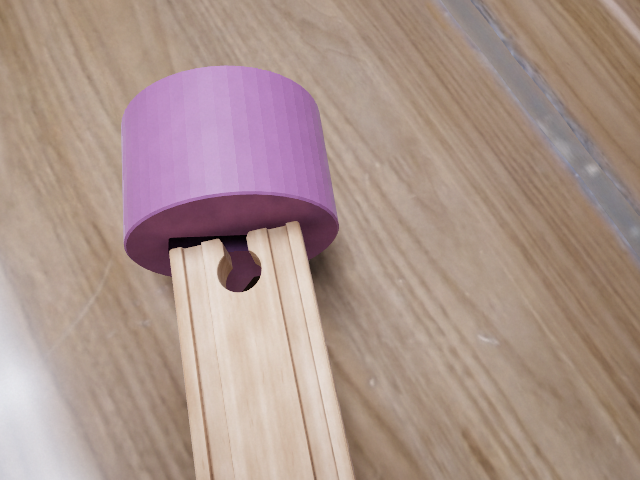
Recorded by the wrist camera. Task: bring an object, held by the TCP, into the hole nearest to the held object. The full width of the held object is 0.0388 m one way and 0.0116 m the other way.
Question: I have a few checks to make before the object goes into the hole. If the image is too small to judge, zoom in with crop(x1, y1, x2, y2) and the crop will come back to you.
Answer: crop(0, 90, 390, 480)
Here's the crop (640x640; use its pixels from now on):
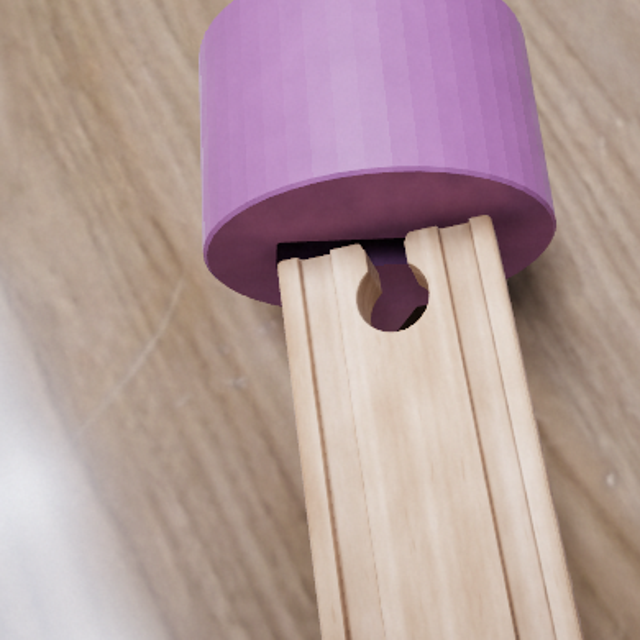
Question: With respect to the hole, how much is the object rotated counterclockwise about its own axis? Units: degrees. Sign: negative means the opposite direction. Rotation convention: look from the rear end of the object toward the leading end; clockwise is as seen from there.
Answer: 18.0
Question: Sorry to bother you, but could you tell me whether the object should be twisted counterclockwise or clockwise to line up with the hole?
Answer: Clockwise
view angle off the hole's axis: 66.7°
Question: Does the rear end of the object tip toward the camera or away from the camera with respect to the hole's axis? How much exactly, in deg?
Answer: toward, 1.3°
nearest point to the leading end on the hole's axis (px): [386, 259]
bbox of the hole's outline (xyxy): [276, 234, 494, 269]
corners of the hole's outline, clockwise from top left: [276, 242], [494, 234], [482, 260], [276, 269]
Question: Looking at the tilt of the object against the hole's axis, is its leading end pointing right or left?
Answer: left
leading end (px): [389, 248]
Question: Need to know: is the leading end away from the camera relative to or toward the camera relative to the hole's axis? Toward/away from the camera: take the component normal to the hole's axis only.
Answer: toward
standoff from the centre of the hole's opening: 2 mm
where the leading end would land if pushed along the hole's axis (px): [388, 240]
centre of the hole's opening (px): [385, 252]
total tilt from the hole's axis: 3.8°
